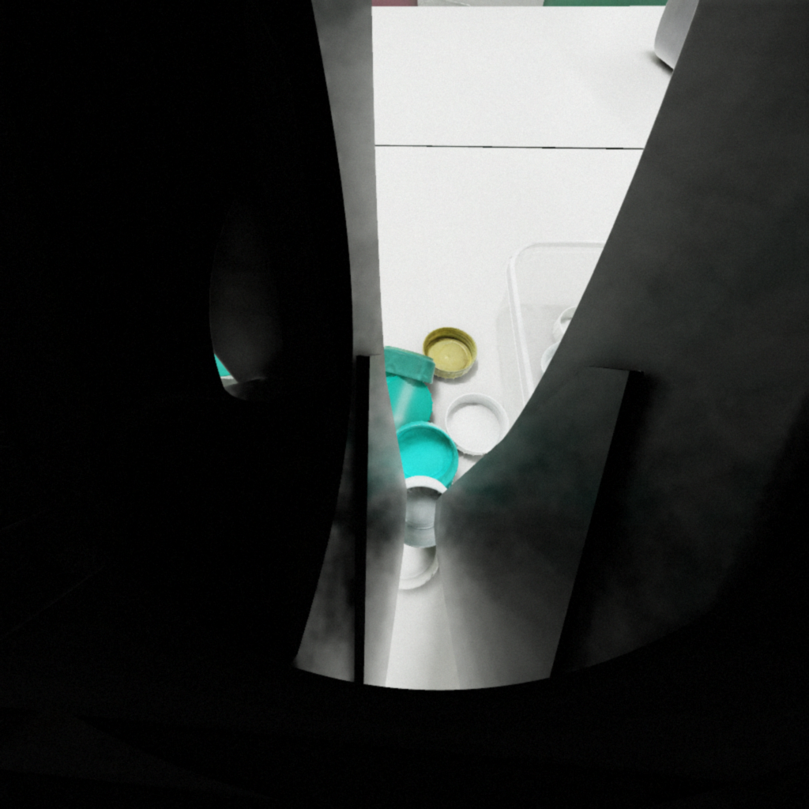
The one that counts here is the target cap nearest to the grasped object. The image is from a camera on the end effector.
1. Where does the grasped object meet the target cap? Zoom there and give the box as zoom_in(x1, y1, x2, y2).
zoom_in(320, 390, 510, 580)
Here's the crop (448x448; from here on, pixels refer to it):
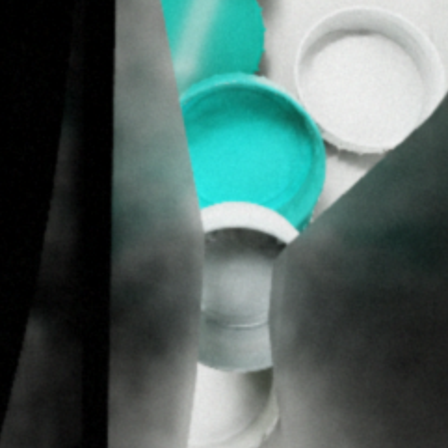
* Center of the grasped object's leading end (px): (237, 264)
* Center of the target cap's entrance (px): (236, 168)
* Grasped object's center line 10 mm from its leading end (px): (236, 300)
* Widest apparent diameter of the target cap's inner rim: 169 px
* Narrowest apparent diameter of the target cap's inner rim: 157 px
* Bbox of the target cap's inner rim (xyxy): [153, 85, 322, 245]
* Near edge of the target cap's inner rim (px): (236, 85)
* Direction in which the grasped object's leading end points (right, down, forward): [0.07, -0.21, 0.98]
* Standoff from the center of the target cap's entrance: 29.5 mm
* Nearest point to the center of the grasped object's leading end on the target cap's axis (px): (236, 239)
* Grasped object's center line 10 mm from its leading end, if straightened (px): (237, 300)
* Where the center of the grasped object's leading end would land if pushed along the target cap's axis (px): (237, 188)
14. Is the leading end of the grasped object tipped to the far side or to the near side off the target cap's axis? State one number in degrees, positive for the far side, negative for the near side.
0
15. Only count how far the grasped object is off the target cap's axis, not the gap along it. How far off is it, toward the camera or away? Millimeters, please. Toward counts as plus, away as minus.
-5.0 mm
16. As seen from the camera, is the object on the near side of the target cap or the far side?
far
